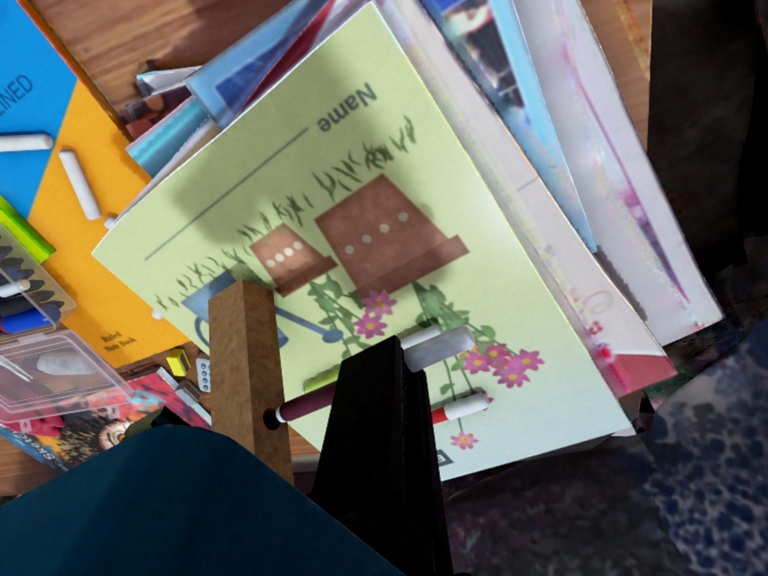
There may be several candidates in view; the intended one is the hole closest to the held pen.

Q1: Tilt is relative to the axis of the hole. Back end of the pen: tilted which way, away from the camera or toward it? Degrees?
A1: Away from the camera, 4°
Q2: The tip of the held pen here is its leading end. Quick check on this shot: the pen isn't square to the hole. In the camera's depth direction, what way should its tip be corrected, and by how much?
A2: Away from the camera, 4°
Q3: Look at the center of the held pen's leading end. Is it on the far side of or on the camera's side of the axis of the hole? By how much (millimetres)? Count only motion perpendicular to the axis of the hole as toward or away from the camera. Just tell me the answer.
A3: 1.7 mm to the far side
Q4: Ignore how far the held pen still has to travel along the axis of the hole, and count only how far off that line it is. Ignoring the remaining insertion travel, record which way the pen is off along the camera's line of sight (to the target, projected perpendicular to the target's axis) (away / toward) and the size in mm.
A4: Away, 1.7 mm
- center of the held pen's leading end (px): (278, 415)
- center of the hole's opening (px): (271, 419)
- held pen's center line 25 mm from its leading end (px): (327, 395)
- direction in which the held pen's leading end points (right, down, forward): [-0.84, 0.42, 0.35]
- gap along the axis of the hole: 2.5 mm
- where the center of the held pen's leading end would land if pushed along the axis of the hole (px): (274, 417)
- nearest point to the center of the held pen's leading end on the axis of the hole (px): (276, 417)
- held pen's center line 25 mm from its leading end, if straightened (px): (325, 395)
